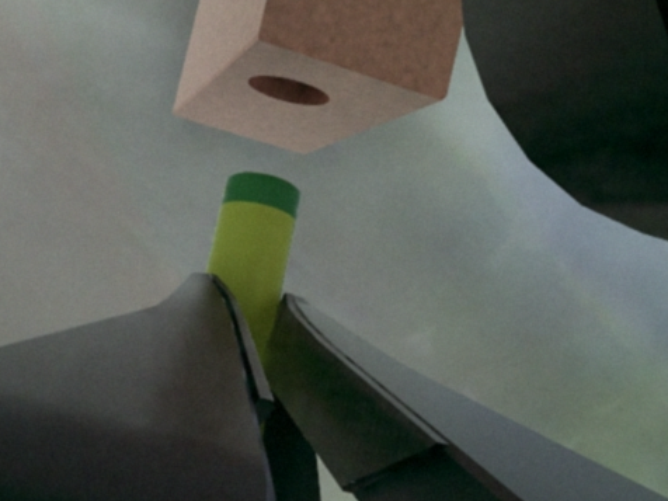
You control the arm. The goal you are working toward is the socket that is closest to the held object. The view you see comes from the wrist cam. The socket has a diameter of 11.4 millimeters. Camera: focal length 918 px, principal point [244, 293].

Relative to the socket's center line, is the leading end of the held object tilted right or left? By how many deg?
left, 1°

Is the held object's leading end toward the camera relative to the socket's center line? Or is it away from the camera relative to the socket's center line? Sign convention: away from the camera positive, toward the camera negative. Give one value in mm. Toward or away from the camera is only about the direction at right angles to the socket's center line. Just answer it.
-1.8

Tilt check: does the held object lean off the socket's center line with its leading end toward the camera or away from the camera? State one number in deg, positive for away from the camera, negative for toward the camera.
10

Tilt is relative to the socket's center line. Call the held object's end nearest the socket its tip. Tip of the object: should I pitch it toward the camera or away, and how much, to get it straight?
Toward, 10°

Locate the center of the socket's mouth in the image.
[288, 90]

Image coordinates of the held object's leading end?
[265, 178]

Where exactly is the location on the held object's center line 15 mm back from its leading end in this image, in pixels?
[243, 285]

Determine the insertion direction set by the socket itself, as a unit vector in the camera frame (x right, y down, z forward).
[0.23, -0.97, 0.05]

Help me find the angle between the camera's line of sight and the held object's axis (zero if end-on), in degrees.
70°

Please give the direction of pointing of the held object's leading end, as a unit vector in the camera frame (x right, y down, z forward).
[0.20, -0.95, 0.22]

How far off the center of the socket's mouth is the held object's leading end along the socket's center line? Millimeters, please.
12.7 mm

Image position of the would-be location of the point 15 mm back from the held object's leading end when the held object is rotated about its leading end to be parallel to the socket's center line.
[239, 287]

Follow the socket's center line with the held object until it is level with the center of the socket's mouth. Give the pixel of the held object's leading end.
[287, 87]

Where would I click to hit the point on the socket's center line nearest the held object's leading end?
[267, 180]
